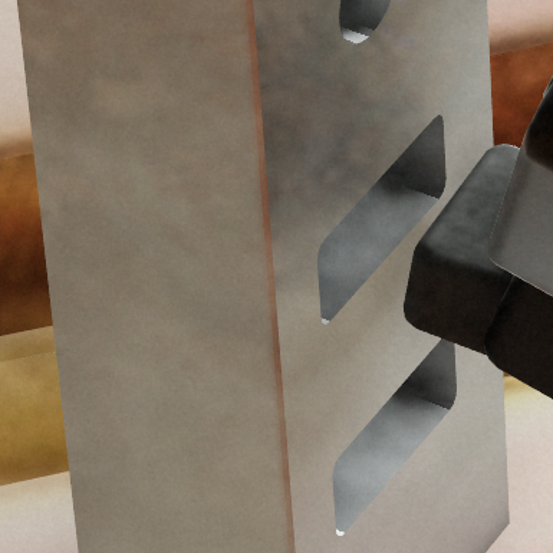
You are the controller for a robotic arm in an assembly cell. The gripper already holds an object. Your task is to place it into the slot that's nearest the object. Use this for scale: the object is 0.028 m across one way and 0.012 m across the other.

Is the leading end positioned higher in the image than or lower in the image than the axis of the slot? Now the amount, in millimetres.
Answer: higher, 2 mm
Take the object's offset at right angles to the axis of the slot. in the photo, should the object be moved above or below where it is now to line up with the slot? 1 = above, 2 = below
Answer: 2
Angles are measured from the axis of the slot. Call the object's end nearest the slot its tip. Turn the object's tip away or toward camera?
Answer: away
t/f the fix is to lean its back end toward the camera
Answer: true
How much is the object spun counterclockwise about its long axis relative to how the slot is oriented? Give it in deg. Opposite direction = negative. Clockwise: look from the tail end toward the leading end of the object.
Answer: -10
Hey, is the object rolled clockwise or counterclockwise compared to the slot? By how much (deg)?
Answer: clockwise, 10°
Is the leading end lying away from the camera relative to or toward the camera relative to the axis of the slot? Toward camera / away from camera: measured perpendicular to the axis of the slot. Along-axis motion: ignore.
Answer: away
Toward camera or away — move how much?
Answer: 2 mm toward the camera.
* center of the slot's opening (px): [382, 218]
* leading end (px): [444, 228]
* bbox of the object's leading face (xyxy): [394, 134, 493, 324]
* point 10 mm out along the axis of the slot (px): [453, 245]
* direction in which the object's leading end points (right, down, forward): [-0.88, -0.33, 0.33]
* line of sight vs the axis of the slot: 65°
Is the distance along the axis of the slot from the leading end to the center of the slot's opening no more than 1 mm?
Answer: no
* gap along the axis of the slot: 7 mm
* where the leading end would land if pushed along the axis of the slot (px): [394, 209]
